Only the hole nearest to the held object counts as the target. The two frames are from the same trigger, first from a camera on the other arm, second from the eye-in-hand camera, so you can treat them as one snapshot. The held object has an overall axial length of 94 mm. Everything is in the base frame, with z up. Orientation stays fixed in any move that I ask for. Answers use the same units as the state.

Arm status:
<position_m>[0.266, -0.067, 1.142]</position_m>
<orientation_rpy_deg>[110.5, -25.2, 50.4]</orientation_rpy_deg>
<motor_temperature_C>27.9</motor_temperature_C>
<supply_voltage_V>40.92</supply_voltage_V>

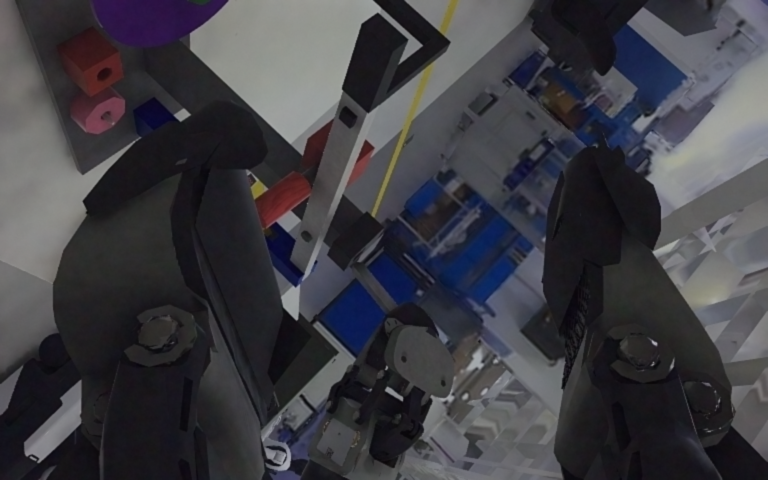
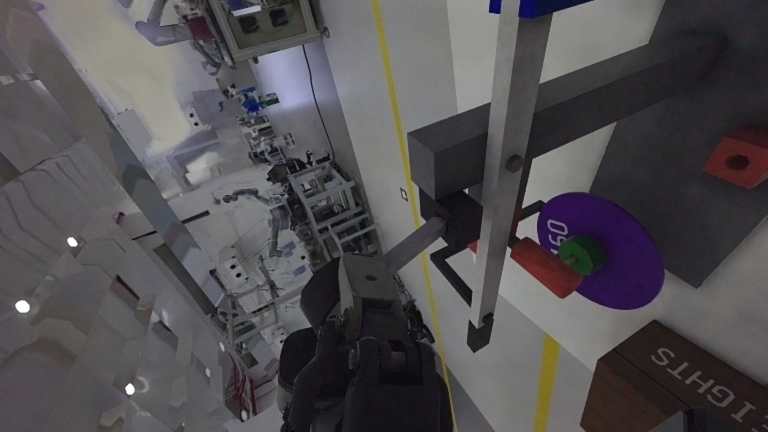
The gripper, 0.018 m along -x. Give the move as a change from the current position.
[-0.018, 0.000, 0.000]
